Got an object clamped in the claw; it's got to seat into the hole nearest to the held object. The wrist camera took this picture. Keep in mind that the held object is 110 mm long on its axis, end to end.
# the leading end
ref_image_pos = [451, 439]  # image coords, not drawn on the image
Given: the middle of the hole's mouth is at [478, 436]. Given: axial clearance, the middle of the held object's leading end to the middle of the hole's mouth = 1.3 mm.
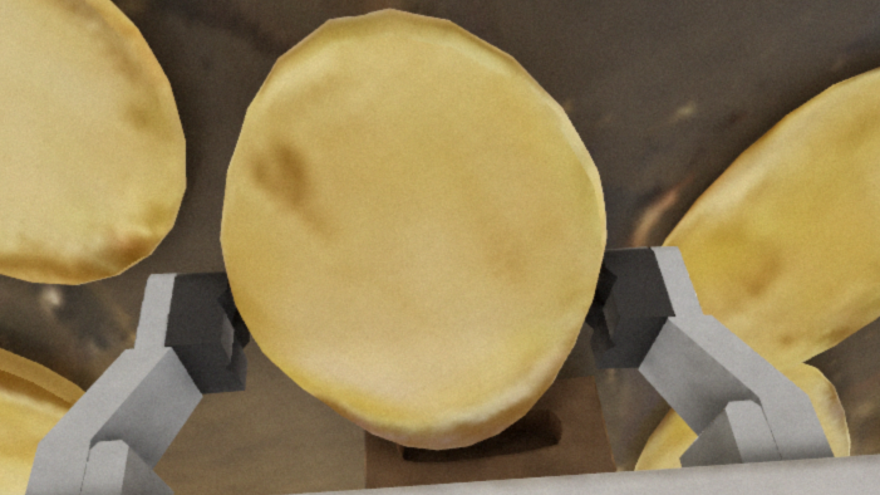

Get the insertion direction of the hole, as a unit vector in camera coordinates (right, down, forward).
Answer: [0.12, 0.53, 0.84]
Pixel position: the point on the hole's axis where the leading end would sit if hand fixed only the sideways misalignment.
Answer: [478, 433]
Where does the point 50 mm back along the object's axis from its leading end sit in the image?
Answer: [428, 317]
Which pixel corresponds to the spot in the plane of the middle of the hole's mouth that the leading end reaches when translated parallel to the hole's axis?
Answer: [451, 441]
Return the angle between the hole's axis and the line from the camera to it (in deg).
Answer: 24°
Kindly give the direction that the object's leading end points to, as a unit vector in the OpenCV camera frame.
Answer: [0.13, 0.60, 0.79]
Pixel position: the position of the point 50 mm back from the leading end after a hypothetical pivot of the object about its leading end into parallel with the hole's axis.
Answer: [429, 335]
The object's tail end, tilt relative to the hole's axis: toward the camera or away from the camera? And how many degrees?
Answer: away, 5°
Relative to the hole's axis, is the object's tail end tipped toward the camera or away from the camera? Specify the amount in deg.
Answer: away, 5°
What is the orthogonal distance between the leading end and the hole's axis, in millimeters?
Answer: 7 mm
